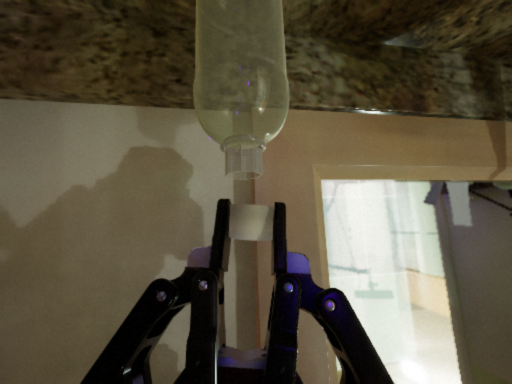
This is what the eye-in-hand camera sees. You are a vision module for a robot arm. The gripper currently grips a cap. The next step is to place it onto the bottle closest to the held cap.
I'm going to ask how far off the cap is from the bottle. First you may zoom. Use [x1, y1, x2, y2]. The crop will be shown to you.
[200, 150, 310, 260]
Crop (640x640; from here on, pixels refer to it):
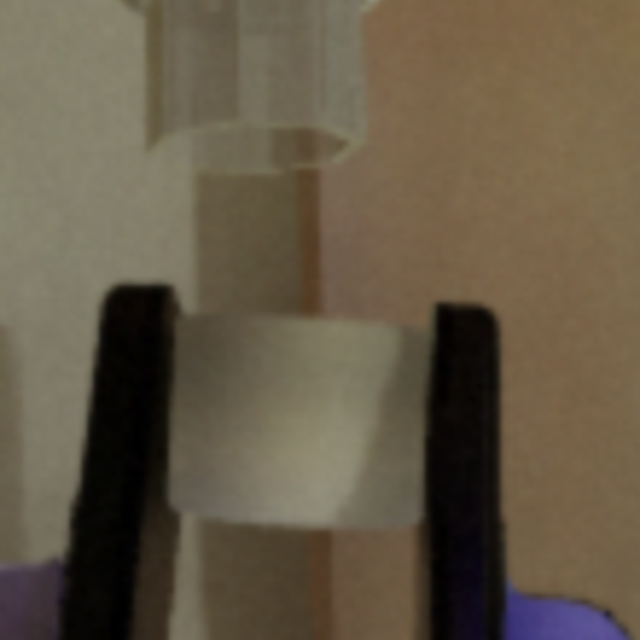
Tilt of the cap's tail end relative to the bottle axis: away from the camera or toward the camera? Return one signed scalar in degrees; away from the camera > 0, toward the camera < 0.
1.9
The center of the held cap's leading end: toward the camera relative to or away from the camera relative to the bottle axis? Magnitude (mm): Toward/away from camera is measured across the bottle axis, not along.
Hard to tell from this view: somewhere between 2.0 mm toward and 9.0 mm away. I'd look again from closer, or from another side.
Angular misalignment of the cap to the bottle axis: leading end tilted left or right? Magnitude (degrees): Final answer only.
right, 5.3 deg
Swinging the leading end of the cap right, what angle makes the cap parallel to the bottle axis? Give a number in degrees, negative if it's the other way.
-5.3
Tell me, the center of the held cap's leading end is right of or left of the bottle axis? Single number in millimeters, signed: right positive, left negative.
4.6
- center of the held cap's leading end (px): (306, 327)
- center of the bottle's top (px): (256, 148)
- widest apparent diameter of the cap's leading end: 271 px
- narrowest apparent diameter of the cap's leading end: 21 px
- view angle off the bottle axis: 76.0 deg
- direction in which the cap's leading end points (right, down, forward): [0.06, -0.99, 0.14]
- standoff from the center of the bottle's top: 18.4 mm
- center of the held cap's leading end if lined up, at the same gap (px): (261, 325)
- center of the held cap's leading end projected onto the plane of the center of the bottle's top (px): (300, 154)
